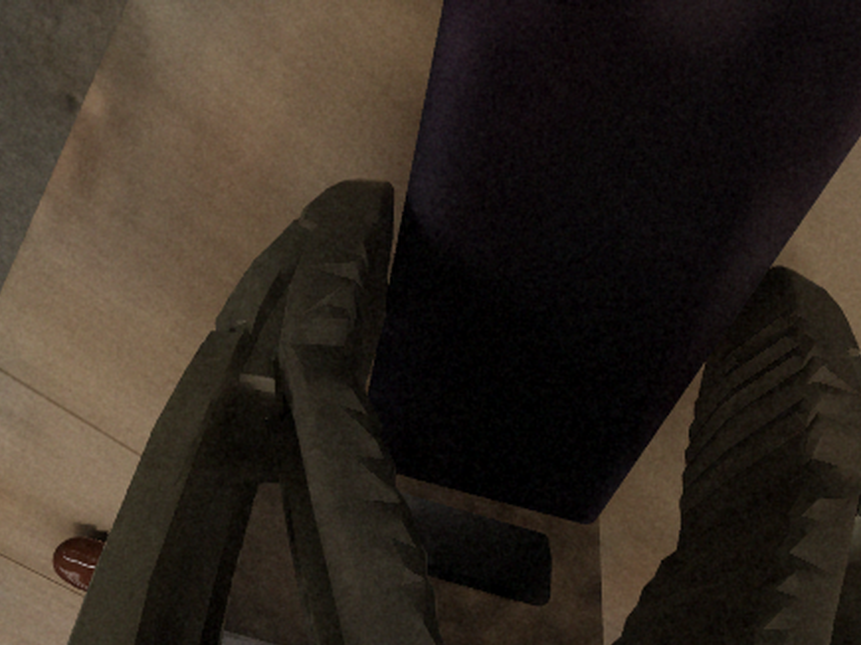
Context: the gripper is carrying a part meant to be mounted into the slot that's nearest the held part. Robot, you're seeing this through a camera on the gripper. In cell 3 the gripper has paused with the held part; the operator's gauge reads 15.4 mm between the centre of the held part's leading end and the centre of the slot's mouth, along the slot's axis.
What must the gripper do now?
Move the part 4 mm left and 14 mm towards the camera. Then push it straight in.
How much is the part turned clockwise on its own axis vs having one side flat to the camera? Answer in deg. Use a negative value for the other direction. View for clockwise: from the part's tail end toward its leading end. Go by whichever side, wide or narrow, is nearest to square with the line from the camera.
-11
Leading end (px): (478, 468)
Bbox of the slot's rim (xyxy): [301, 472, 552, 610]
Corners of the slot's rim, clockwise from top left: (330, 472), (552, 536), (550, 610), (301, 540)
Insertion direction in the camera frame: [-0.25, 0.73, 0.64]
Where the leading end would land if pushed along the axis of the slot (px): (464, 503)
